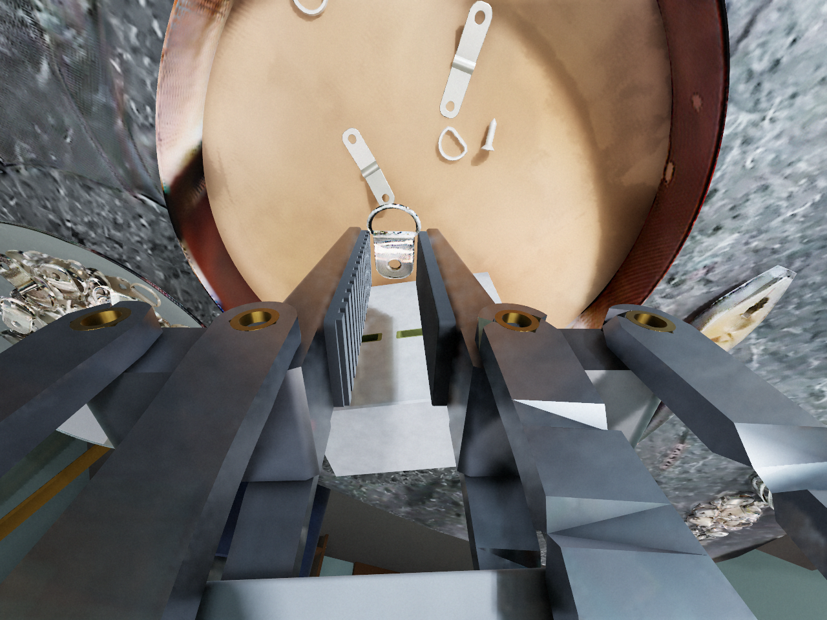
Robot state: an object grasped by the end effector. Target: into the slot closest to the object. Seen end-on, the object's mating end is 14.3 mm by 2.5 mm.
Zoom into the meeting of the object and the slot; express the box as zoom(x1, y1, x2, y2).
zoom(320, 170, 520, 370)
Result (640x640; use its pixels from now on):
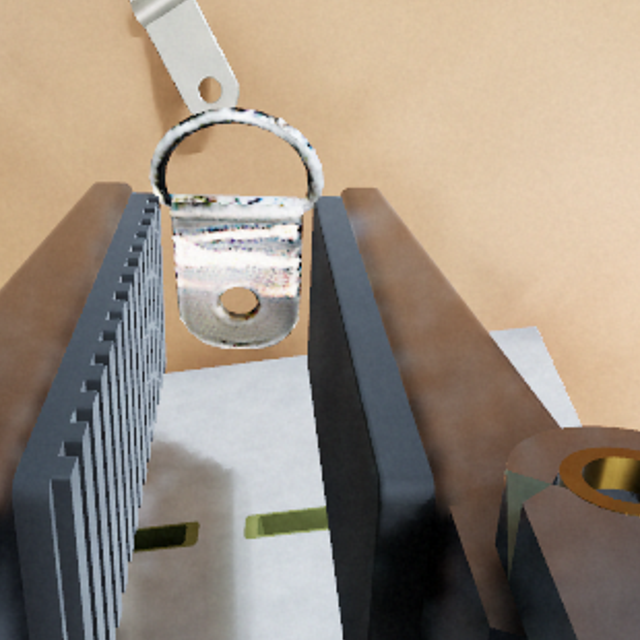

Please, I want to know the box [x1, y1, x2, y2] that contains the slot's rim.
[256, 502, 378, 536]

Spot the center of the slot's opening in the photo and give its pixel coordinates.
(316, 518)

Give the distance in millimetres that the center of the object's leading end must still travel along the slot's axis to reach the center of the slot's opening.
27 mm

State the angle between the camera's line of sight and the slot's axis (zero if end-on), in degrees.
54°

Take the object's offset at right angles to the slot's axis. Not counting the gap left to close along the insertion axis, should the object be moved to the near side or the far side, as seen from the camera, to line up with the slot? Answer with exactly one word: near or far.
near

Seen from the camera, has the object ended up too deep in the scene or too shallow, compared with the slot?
Too deep

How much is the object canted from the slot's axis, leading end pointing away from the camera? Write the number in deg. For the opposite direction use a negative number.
13

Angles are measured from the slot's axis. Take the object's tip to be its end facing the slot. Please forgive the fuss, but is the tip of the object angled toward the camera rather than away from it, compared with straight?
No

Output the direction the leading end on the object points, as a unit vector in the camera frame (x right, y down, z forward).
[-0.03, 0.71, 0.70]

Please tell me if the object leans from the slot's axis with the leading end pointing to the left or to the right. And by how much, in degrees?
Left, 8°

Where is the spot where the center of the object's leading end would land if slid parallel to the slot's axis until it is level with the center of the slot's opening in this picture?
(275, 522)

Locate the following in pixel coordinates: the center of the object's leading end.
(239, 347)

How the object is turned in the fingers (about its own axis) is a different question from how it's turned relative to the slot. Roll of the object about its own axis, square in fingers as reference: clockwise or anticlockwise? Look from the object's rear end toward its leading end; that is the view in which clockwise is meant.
Clockwise
